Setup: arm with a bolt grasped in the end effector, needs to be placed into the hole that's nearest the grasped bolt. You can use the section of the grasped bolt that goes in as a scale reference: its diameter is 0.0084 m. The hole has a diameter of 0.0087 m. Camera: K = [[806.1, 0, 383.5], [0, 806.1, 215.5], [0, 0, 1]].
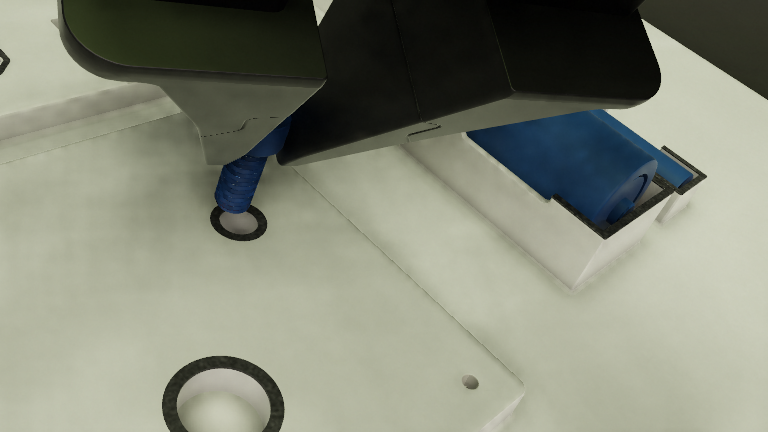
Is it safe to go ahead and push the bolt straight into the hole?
No. Tilt the bolt's top 4° left and 6° away from the camera, pivoting on its bottom. Move the bolt 2 mm right. Then slide it straight in.
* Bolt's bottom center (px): [232, 199]
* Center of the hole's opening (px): [239, 220]
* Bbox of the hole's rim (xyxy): [219, 207, 258, 234]
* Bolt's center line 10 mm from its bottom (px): [241, 169]
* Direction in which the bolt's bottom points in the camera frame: [-0.33, 0.63, 0.70]
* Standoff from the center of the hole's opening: 6 mm
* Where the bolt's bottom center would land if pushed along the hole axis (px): [228, 217]
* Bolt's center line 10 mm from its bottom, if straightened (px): [239, 166]
